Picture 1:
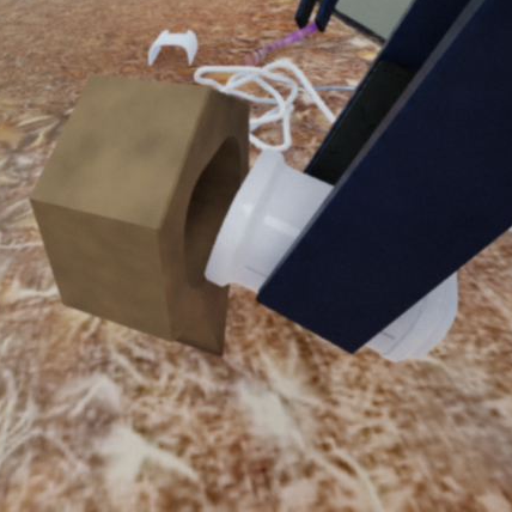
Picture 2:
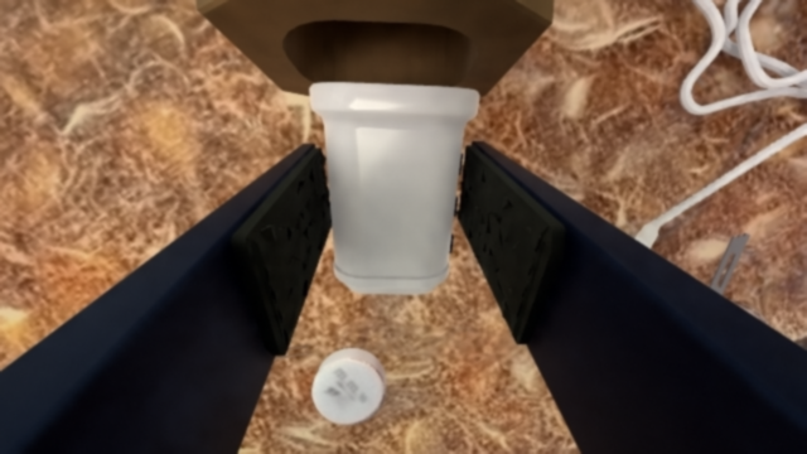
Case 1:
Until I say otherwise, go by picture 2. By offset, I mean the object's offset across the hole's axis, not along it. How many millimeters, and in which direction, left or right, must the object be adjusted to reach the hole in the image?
3 mm, left
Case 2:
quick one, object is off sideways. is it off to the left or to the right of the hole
to the right
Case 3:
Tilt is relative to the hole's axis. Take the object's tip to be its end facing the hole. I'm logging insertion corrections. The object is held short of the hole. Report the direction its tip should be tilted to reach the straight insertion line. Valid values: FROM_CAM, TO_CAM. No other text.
FROM_CAM
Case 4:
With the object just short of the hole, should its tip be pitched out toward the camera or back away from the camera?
Back away from the camera
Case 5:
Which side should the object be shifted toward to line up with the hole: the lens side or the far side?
the lens side
